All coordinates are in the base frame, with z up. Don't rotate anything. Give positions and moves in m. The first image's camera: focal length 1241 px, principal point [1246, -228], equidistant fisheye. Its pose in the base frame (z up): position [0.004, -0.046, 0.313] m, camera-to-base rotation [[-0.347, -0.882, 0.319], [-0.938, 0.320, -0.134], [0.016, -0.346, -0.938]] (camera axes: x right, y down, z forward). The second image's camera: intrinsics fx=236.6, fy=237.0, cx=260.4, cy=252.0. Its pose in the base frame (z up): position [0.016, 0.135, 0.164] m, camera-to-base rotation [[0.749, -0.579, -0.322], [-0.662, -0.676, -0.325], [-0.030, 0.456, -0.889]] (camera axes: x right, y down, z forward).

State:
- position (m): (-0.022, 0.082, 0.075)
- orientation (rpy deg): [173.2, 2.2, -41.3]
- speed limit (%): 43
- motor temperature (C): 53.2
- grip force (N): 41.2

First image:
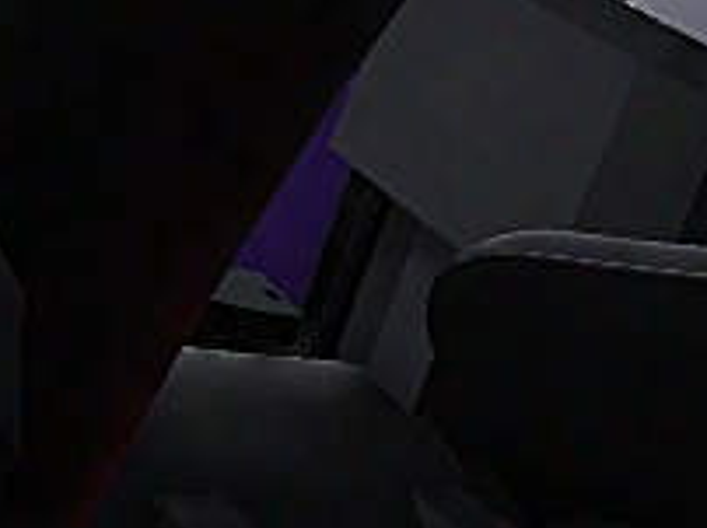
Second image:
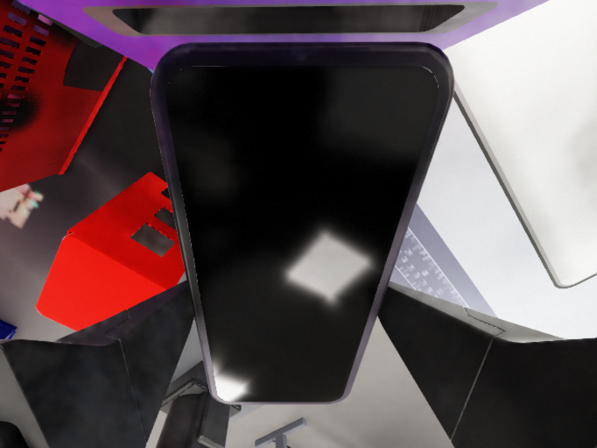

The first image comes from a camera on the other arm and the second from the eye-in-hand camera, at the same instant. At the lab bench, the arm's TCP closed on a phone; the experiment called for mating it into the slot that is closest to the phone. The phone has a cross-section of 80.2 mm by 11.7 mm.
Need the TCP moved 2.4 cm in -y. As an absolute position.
(-0.022, 0.058, 0.075)
